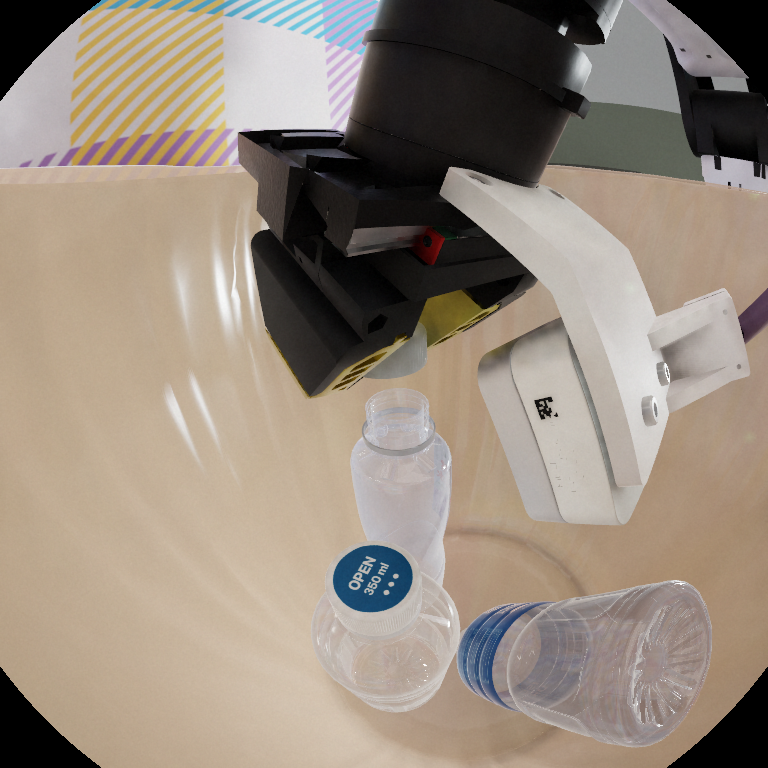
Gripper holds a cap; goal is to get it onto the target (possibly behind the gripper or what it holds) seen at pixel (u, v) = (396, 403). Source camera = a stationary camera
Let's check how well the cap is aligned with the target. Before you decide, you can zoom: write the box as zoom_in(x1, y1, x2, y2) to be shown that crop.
zoom_in(320, 340, 440, 460)
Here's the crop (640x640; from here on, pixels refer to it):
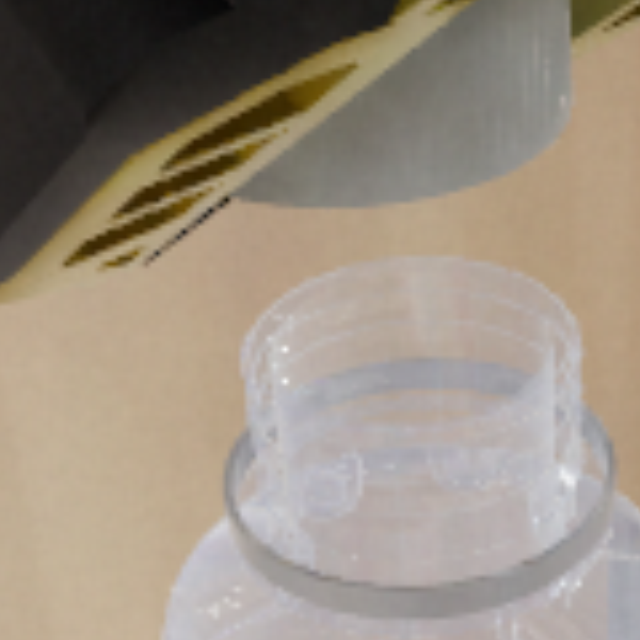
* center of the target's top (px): x=409, y=336
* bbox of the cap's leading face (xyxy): [141, 28, 572, 209]
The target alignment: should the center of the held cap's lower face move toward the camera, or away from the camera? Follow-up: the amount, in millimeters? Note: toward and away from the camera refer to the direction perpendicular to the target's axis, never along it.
toward, 4.5 mm
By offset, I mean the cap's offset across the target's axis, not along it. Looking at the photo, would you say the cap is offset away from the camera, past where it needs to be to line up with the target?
Yes
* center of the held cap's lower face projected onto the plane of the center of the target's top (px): x=373, y=311
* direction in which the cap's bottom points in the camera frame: [0.07, 0.88, 0.48]
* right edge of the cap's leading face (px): x=571, y=95
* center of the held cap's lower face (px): x=356, y=108
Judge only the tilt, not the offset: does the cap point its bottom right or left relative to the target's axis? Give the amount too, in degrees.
left, 1°
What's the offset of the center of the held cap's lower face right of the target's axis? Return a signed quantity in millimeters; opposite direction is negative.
-2.9
